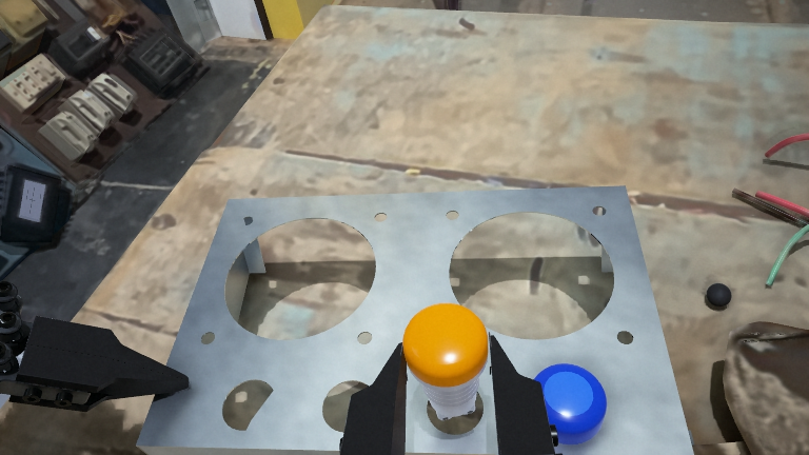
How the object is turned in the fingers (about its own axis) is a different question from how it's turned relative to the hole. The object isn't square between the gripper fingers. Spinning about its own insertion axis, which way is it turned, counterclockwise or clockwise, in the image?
counterclockwise

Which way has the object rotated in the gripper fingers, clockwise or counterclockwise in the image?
Counterclockwise
